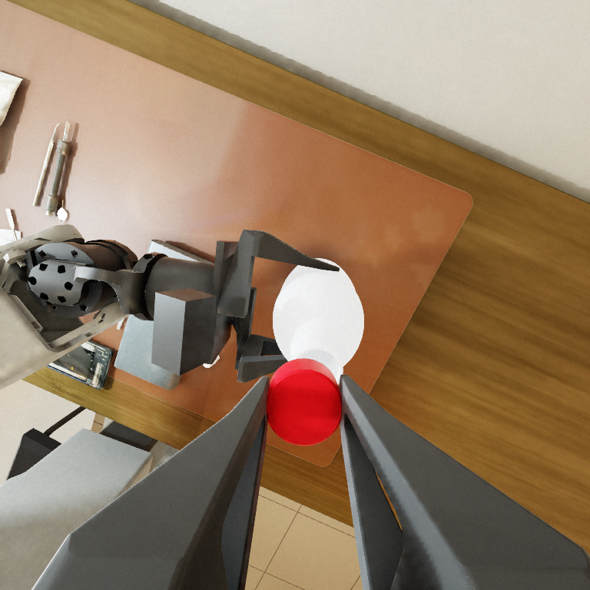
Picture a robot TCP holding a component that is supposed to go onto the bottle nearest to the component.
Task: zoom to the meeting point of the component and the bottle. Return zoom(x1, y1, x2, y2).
zoom(240, 330, 370, 460)
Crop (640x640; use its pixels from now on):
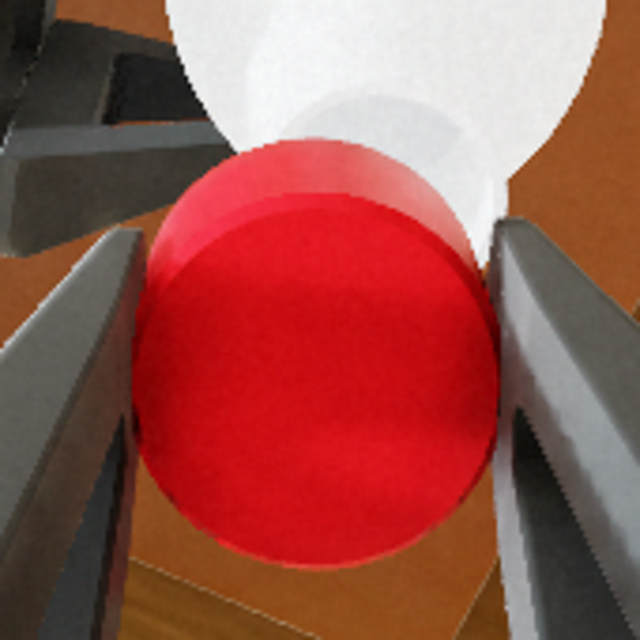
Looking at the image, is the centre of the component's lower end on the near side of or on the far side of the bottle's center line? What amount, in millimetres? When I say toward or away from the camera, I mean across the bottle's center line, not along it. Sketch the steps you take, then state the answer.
Leading end at (312, 306), bottle at (382, 199)
Gap along the axis ≈ 13.9 mm
Pushed straight on, it lands at (319, 230)
Its miss has a component of 36.0 px to the far side
Scale that way ≈ 9.23 px/mm
Offset = 36.0 / 9.23 = 3.9 mm
Final answer: far side, 3.9 mm
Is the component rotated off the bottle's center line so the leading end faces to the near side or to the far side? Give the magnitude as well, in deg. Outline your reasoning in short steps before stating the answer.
If it were straight, the component would be seen about 31° from end-on
It's seen about 23° from end-on
Its rear end leans 31 - 23 = 8° to the near side, so its leading end points to the far side
Final answer: far side, 8°
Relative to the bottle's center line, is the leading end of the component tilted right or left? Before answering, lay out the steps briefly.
Leading end at (312, 306)
10 mm back along its center line: (314, 356)
If it were straight, that would be at (306, 372)
The difference has a component of 8.2 px right
At about 12.04 px/mm, that's 8.2 / 12.04 = 0.7 mm
Its rear end leans asin(0.7 / 10) = 4° that way, so its leading end points left
Final answer: left
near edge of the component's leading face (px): (319, 136)
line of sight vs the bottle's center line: 27°
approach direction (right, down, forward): [0.08, -0.18, 0.98]
